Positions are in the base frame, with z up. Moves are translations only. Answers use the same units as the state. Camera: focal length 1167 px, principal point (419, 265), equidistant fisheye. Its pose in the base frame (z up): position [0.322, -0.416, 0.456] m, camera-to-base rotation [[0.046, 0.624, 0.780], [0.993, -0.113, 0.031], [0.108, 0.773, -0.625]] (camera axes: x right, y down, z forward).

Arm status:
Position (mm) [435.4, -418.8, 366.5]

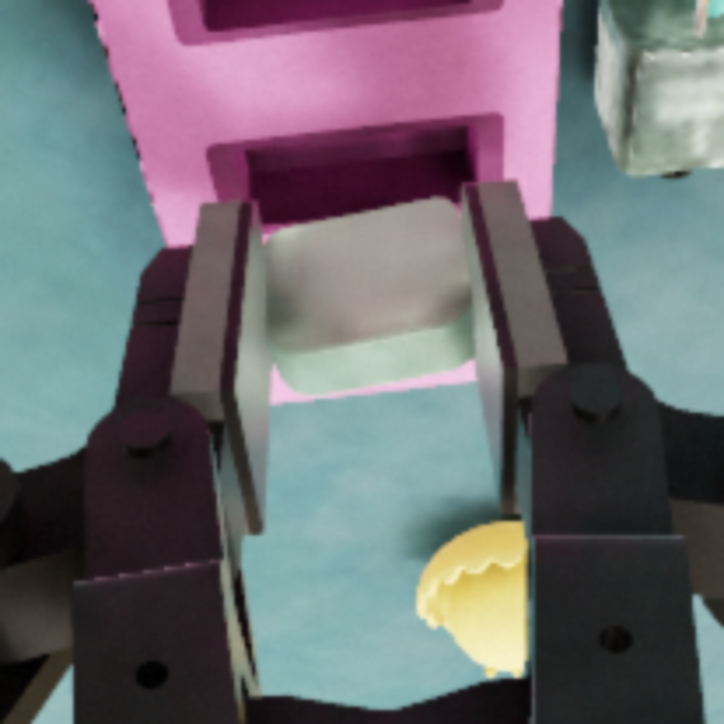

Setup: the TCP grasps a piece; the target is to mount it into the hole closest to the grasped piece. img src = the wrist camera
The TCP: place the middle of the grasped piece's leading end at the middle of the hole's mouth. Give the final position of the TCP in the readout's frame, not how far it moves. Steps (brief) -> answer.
Now at [435.4, -418.8, 366.5]
Move by [-3.0, 0.1, -8.3]
x: 435.4 - 3.0 = 432.4
y: -418.8 + 0.1 = -418.7
z: 366.5 - 8.3 = 358.2
Answer: [432.4, -418.7, 358.2]
